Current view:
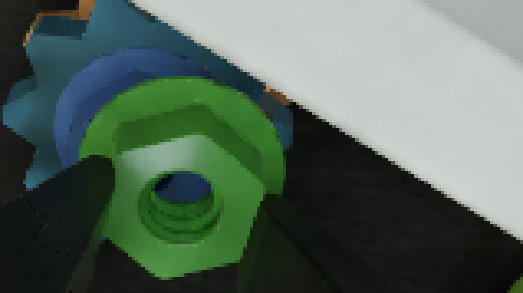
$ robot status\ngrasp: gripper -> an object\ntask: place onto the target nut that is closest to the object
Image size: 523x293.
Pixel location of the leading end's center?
(180, 167)

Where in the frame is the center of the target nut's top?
(138, 166)

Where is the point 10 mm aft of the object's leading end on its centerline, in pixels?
(180, 200)

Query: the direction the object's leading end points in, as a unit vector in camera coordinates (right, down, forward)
[0.02, -0.37, 0.93]

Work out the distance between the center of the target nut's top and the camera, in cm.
18.3 cm

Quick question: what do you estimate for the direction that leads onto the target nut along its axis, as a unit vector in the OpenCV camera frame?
[0.08, -0.37, 0.92]

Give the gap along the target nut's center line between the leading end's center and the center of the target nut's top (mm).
6.3 mm

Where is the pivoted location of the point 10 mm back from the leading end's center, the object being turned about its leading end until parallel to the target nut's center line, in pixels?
(176, 200)

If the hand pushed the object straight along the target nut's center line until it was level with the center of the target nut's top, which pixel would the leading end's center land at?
(183, 147)

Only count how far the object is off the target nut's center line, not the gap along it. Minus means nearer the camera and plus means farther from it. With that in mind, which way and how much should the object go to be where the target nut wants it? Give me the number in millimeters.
+5.1 mm

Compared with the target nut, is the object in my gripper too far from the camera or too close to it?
It's too close to the camera.

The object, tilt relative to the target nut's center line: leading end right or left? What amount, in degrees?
left, 3°

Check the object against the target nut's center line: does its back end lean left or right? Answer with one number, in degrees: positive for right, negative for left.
3

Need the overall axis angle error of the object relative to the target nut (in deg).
3°

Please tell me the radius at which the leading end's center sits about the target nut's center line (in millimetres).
8.7 mm
